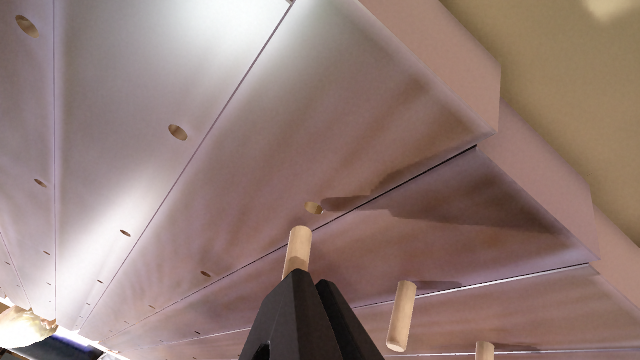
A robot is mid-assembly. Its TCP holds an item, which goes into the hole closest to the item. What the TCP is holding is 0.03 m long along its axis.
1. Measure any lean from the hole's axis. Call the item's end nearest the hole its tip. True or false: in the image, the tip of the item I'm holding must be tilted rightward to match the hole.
True
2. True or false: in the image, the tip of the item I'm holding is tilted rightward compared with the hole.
False
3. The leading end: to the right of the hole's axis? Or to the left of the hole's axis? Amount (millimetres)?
left, 0.5 mm
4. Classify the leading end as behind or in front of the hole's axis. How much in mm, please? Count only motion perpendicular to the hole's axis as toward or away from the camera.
behind, 0.5 mm
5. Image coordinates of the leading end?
[301, 230]
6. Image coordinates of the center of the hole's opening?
[313, 208]
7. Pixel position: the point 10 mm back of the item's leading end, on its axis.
[296, 265]
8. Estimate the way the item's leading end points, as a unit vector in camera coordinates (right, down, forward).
[0.10, -0.77, 0.63]
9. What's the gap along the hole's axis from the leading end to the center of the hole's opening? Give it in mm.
7.4 mm
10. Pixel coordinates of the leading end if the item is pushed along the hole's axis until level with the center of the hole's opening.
[311, 208]
